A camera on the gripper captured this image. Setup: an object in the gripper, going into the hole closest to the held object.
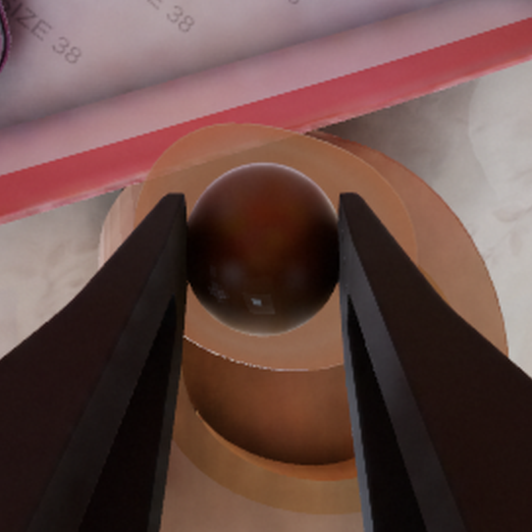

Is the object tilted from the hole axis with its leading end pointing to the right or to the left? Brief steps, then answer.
Leading end at (273, 236)
10 mm back along its center line: (273, 240)
If it were straight, that would be at (286, 233)
The difference has a component of 12.7 px to the left
At about 6.08 px/mm, that's 12.7 / 6.08 = 2.1 mm
Its back end leans asin(2.1 / 10) = 12° that way, so its leading end points to the right
Answer: right
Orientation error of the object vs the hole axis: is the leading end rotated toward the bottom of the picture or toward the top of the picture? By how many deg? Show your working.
Leading end at (273, 236)
10 mm back along its center line: (273, 240)
If it were straight, that would be at (286, 233)
The difference has a component of 6.4 px toward the bottom of the picture
At about 6.61 px/mm, that's 6.4 / 6.61 = 1.0 mm
Its back end leans asin(1.0 / 10) = 6° that way, so its leading end points toward the top of the picture
Answer: 6 degrees up
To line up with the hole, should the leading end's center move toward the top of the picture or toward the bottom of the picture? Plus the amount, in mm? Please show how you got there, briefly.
Leading end at (273, 236), hole at (313, 347)
Gap along the axis ≈ 21.0 mm
Pushed straight in, it lands at (252, 241)
Its miss has a component of 106.2 px toward the top of the picture
Scale that way ≈ 5.49 px/mm
Offset = 106.2 / 5.49 = 19.3 mm
Answer: 19.3 mm down
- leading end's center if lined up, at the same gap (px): (345, 360)
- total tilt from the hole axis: 13 degrees
